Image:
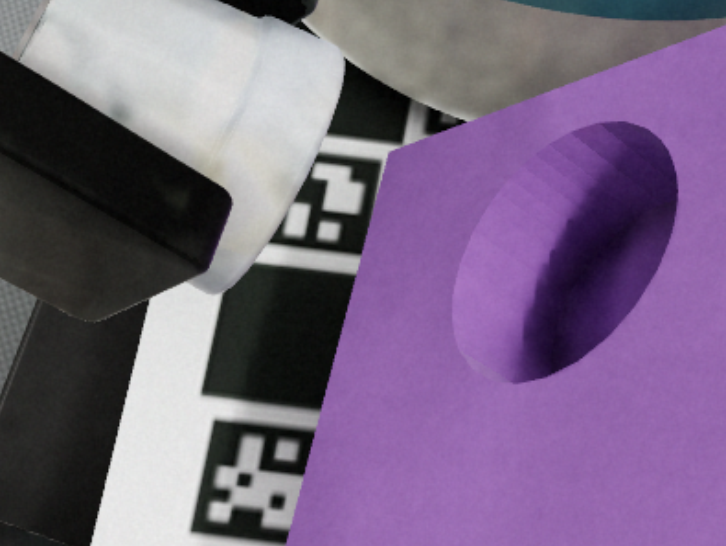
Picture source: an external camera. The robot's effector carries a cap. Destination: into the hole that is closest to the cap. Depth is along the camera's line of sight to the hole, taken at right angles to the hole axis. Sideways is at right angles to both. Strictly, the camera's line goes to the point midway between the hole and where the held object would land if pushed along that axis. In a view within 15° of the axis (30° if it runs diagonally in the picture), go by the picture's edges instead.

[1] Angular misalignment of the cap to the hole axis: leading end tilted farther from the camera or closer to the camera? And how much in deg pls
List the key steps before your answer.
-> If it were straight, the cap would be seen about 63° from end-on
It's seen about 79° from end-on
Its back end leans 79 - 63 = 16° farther from the camera, so its leading end points closer to the camera
Answer: 16° closer

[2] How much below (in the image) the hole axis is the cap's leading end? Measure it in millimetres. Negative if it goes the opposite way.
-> +8.5

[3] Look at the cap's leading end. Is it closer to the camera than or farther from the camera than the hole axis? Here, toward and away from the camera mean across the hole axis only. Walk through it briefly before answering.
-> Leading end at [278, 173], hole at [559, 248]
Gap along the axis ≈ 21.4 mm
Pushed straight in, it lands at [446, 280]
Its miss has a component of 75.7 px farther from the camera
Scale that way ≈ 6.08 px/mm
Offset = 75.7 / 6.08 = 12.5 mm
Answer: Farther

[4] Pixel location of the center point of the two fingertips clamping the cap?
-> [225, 138]

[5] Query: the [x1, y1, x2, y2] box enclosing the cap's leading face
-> [209, 52, 350, 298]

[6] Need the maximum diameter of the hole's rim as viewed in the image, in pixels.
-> 297

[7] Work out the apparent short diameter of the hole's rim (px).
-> 177

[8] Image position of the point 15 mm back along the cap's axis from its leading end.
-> [123, 90]

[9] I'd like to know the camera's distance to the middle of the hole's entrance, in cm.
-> 14.7 cm

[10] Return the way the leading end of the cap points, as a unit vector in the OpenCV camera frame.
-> [0.81, 0.43, 0.40]
